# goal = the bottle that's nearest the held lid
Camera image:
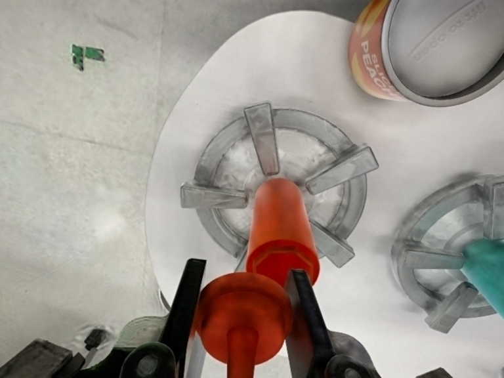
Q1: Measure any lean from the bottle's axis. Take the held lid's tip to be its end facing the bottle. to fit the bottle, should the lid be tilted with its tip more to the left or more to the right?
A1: right
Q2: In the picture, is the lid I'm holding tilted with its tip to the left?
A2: Yes
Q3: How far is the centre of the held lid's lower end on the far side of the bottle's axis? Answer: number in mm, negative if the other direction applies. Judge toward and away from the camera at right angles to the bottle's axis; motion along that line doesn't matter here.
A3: -5.1
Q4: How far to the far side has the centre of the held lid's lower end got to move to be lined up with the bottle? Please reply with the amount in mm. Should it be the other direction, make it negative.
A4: 5.1
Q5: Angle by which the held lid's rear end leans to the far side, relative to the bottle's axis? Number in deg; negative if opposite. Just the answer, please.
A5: -1
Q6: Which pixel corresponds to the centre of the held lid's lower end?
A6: [243, 309]
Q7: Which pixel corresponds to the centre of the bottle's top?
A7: [282, 275]
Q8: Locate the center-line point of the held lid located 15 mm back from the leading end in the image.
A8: [243, 346]
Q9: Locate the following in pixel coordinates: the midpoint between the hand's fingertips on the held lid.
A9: [244, 281]
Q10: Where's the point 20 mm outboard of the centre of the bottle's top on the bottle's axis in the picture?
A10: [285, 310]
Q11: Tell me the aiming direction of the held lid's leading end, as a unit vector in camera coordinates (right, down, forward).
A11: [-0.02, -0.35, 0.93]
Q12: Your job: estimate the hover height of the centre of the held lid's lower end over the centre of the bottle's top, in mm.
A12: 25.2
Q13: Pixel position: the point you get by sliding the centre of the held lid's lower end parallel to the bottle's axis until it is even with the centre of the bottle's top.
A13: [248, 266]
